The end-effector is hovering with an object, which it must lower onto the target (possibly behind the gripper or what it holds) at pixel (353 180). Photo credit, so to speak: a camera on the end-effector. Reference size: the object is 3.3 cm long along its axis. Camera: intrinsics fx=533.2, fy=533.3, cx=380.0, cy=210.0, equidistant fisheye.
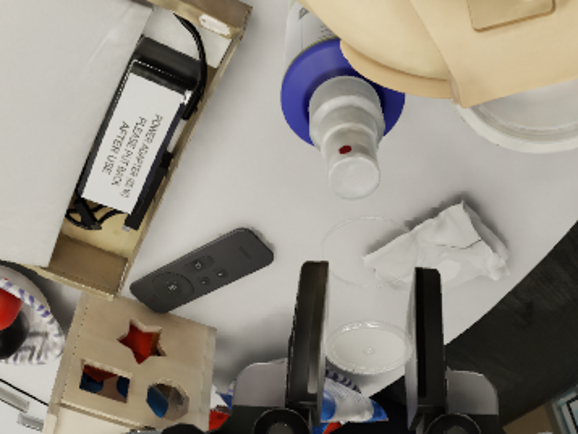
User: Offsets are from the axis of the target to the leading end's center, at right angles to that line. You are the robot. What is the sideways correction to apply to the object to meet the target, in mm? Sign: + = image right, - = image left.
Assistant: -1.6 mm
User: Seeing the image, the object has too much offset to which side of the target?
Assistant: The right
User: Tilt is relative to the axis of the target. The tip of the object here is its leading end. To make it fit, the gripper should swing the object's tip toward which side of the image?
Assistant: Left
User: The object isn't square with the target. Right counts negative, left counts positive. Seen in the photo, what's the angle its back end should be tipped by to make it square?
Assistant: -6°
